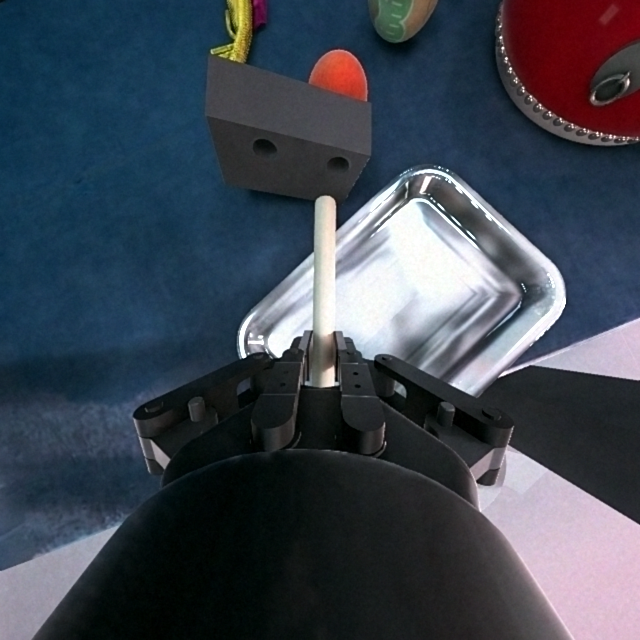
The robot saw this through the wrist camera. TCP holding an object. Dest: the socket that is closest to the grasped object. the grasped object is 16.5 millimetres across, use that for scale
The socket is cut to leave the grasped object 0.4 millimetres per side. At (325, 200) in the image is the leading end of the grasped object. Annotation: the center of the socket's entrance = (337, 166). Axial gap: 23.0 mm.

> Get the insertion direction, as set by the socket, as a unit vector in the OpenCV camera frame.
[0.02, -1.00, 0.07]
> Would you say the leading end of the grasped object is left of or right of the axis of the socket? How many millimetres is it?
9.3 mm left
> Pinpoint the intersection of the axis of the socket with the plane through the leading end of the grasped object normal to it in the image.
(337, 194)
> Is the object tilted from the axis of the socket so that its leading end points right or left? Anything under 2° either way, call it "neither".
neither
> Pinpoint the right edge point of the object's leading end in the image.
(334, 200)
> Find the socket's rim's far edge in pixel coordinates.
(337, 174)
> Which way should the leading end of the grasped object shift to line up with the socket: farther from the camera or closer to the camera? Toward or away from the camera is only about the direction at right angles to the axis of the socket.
closer
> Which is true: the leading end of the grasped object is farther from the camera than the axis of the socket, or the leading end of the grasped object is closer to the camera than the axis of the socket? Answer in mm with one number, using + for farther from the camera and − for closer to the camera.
7.3
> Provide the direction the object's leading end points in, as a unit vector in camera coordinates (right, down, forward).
[0.02, -0.99, 0.10]
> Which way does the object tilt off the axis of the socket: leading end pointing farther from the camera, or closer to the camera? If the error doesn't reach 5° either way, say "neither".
neither
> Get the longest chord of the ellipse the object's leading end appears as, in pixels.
18
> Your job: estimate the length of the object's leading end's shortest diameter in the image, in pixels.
12
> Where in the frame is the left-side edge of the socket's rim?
(326, 166)
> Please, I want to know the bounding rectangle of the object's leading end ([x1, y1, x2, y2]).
[316, 194, 334, 206]
